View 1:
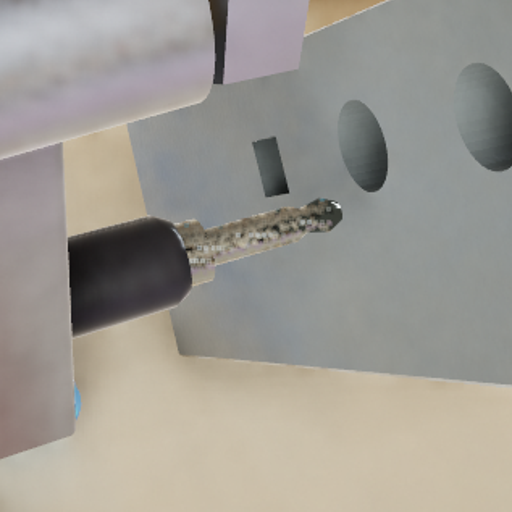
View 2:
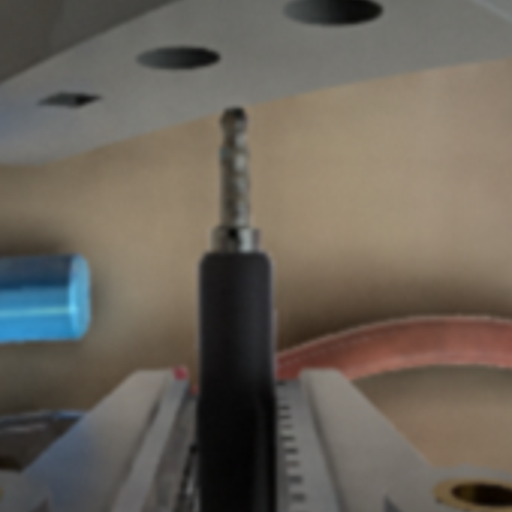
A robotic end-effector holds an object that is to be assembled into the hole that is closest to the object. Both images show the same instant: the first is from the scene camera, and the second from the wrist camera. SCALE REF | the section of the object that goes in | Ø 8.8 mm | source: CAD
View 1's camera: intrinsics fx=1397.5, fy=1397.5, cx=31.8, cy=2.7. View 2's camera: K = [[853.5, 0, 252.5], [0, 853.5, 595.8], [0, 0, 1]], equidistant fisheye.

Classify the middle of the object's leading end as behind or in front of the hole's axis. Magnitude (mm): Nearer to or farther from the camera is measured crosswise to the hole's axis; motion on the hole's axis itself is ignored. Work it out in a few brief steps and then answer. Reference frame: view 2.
View 2: leading end at (234, 107), hole at (178, 58)
View 1: leading end at (339, 210), hole at (362, 145)
Let g be the gap along the axis, d the offset away from view 2's camera, and s the offset to the right in view 2
s ≈ 6.2 mm
In view 2 it looks 5.9 mm out along the axis: 0.96 g + 0.29 d - 0.01 s = 5.9
In view 1 it looks 5.6 mm across the axis (down is positive): 0.67 d + 0.74 s = 5.6
Solving: g = 5.8 mm, d = 1.5 mm
So: Behind, 1.5 mm

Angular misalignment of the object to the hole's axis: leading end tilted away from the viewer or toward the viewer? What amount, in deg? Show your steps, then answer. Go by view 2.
If it were straight, the object would be seen about 77° from end-on
It's seen about 81° from end-on
Its rear end leans 81 - 77 = 4° away from the viewer, so its leading end points toward the viewer
So: Toward, 4°

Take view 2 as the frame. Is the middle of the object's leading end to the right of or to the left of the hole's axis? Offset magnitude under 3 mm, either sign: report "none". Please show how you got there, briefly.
Leading end at (234, 107), hole at (178, 58)
Gap along the axis ≈ 5.8 mm
Pushed straight in, it lands at (233, 60)
Its miss has a component of 55.3 px to the right
Scale that way ≈ 8.89 px/mm
Offset = 55.3 / 8.89 = 6.2 mm
So: Right
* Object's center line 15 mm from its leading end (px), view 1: (197, 251)
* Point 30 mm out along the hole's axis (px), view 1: (84, 206)
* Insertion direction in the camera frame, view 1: [0.95, -0.16, 0.28]
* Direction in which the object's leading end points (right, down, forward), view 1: [0.95, -0.22, 0.23]
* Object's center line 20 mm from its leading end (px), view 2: (235, 275)
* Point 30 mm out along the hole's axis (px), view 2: (182, 313)
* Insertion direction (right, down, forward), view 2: [-0.01, -0.94, -0.33]
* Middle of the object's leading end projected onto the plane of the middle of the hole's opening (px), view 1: (391, 198)
